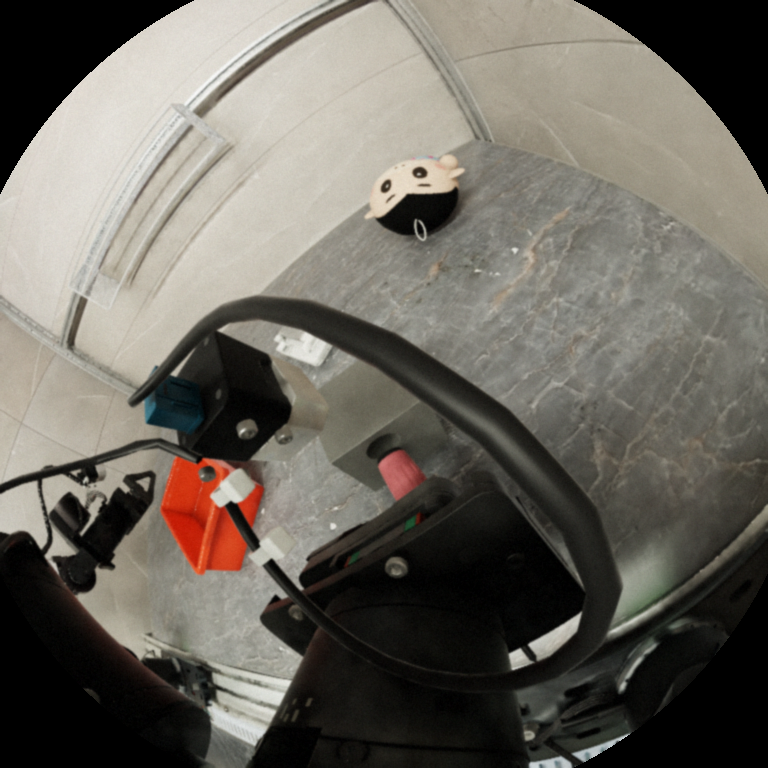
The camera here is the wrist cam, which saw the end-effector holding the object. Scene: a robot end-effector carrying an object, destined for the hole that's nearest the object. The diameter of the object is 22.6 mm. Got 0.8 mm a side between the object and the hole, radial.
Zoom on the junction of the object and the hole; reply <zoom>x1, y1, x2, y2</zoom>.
<zoom>330, 400, 430, 500</zoom>
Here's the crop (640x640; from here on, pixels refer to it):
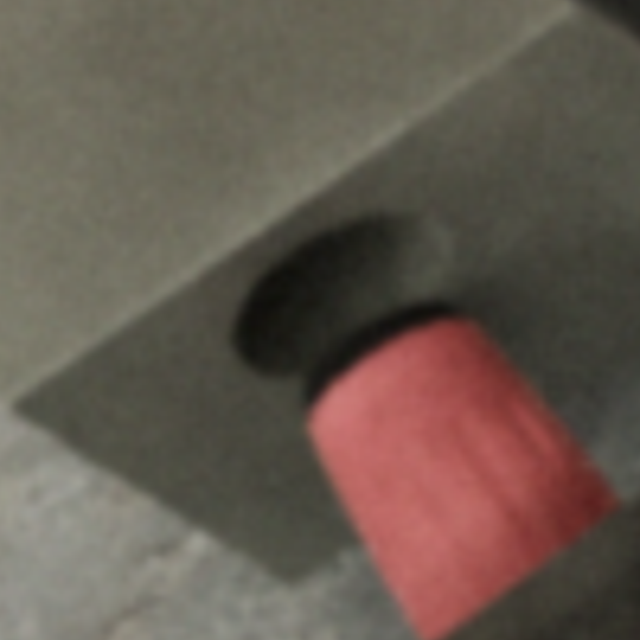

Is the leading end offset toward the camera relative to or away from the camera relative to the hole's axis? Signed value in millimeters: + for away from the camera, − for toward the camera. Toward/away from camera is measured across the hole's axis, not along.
+0.4

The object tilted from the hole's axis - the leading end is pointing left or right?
left

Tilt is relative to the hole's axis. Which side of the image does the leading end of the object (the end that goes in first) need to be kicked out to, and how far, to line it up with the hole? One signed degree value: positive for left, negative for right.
-2.5°

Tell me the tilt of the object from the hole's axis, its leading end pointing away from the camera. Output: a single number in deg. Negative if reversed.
-11.4

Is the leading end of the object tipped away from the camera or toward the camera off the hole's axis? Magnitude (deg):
11.4 deg toward

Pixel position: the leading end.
(370, 343)

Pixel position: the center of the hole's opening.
(344, 298)

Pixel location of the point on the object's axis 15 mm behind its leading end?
(451, 465)

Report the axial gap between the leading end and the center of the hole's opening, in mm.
5.9

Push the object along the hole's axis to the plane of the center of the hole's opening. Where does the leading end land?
(345, 300)
